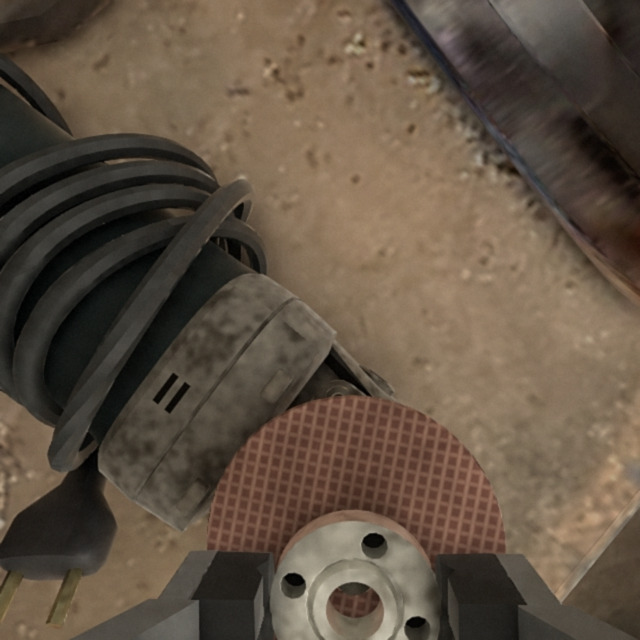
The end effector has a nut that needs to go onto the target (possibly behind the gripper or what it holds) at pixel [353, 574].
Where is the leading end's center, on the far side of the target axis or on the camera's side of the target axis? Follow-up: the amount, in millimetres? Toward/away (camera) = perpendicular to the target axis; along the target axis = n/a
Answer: far side, 2.2 mm
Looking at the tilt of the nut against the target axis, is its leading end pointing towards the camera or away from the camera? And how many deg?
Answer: 0°
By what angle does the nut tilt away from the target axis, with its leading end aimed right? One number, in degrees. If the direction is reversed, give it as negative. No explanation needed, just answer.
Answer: 0
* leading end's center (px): (354, 590)
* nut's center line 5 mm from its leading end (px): (354, 607)
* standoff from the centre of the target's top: 1.4 mm
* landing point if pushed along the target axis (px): (354, 586)
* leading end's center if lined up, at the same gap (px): (353, 578)
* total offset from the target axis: 2.2 mm
